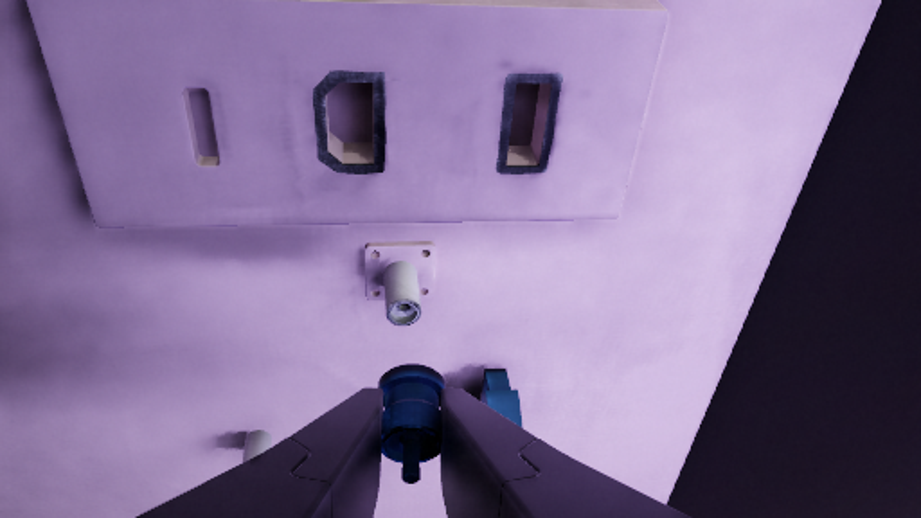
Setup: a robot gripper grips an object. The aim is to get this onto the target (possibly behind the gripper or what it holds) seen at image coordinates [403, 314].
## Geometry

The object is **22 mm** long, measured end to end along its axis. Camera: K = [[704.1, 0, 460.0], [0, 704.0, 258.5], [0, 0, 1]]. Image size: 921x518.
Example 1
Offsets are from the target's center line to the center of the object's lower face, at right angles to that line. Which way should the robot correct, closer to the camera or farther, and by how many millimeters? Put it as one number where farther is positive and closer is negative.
+3 mm
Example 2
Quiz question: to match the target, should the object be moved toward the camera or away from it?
Away from it
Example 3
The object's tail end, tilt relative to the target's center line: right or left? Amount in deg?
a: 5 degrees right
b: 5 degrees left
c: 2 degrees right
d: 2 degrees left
b
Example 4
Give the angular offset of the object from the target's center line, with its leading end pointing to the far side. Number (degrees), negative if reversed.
-3
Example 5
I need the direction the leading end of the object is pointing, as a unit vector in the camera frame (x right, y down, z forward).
[-0.04, -0.66, 0.75]
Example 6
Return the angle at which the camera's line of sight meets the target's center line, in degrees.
43 degrees
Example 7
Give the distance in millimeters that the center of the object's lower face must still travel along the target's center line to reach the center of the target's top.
25 mm
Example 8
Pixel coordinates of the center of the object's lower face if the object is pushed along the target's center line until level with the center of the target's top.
(404, 303)
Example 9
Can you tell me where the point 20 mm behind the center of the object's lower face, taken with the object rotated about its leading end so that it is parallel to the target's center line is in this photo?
(419, 466)
